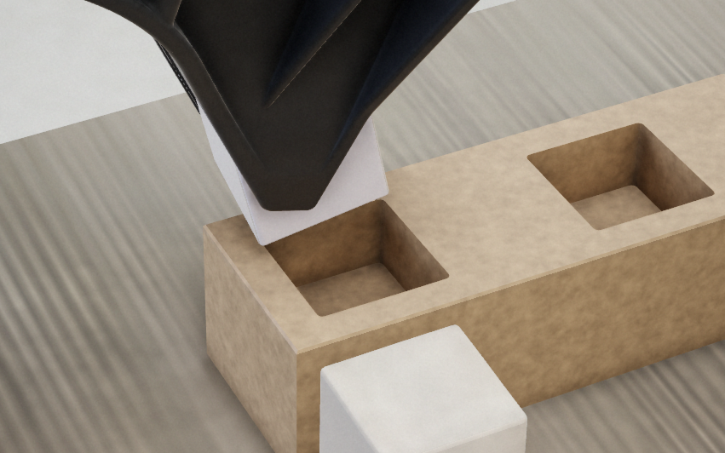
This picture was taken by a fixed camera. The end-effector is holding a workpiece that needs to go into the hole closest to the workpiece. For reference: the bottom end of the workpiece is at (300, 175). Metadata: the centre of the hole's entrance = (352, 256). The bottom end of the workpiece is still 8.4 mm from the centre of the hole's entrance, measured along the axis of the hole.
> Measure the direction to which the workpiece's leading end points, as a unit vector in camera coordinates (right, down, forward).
[0.17, 0.63, 0.76]
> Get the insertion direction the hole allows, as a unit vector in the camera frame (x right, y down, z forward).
[-0.01, 0.78, 0.63]
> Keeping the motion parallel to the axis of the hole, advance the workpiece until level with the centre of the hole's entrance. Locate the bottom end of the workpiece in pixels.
(300, 207)
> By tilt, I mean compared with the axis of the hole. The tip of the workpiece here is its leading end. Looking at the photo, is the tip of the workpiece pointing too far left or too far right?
It's pointing too far right.
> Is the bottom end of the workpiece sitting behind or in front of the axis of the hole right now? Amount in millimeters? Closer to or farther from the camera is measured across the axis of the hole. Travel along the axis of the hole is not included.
behind, 16.5 mm
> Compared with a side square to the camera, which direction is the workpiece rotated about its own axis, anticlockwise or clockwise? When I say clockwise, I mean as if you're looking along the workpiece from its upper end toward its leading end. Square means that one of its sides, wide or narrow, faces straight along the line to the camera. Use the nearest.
anticlockwise
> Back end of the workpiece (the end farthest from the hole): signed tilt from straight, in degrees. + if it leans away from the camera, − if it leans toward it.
-11.0°
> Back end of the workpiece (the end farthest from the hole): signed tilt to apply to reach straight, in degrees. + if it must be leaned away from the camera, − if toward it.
11.0°
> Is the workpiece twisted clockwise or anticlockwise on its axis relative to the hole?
clockwise
